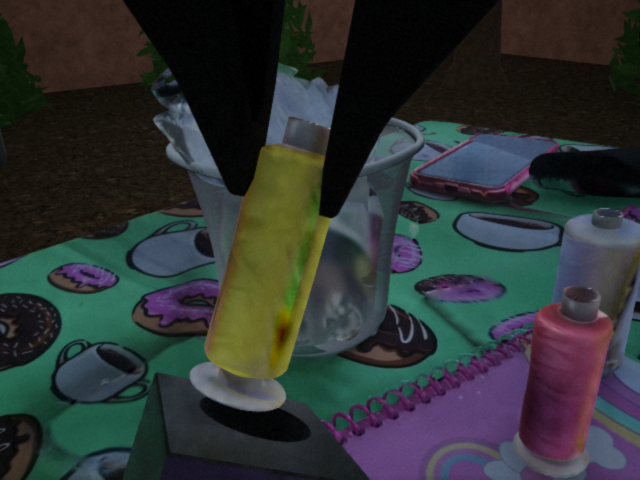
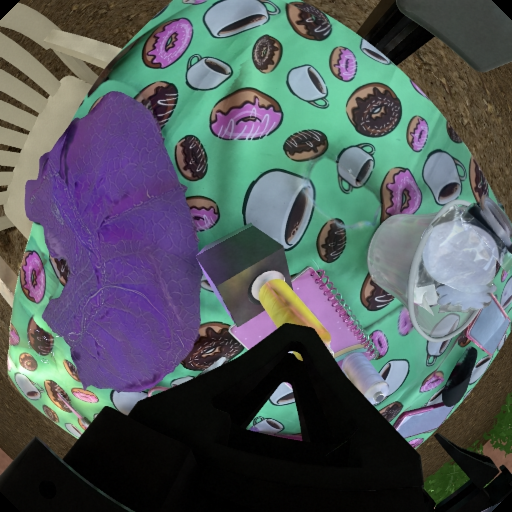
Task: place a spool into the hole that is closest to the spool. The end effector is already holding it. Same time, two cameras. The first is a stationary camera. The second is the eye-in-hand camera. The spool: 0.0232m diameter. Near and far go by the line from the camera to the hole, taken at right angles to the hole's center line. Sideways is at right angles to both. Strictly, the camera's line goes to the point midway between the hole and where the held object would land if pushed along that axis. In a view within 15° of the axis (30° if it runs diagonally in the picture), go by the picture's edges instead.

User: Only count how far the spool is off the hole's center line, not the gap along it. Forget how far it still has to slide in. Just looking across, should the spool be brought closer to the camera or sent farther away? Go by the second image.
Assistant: farther away

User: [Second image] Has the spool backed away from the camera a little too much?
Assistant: No

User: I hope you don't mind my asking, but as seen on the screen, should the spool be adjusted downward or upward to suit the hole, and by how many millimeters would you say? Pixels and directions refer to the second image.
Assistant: Downward, 2.2 mm

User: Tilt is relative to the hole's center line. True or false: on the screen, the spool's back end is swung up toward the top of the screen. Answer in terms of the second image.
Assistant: False

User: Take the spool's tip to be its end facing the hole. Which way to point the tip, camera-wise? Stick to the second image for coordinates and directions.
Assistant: Toward the camera.

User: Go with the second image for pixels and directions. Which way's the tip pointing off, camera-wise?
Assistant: Away from the camera.
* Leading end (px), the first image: (237, 387)
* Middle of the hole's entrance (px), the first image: (255, 416)
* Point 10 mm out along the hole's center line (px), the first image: (268, 376)
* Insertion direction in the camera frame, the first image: [-0.29, 0.96, -0.02]
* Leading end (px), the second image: (268, 285)
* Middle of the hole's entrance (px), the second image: (265, 288)
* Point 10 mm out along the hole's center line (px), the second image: (273, 296)
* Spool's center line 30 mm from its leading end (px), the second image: (290, 315)
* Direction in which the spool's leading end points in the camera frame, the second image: [-0.36, -0.44, 0.82]
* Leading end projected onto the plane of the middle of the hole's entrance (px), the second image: (263, 281)
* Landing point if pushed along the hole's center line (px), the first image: (230, 411)
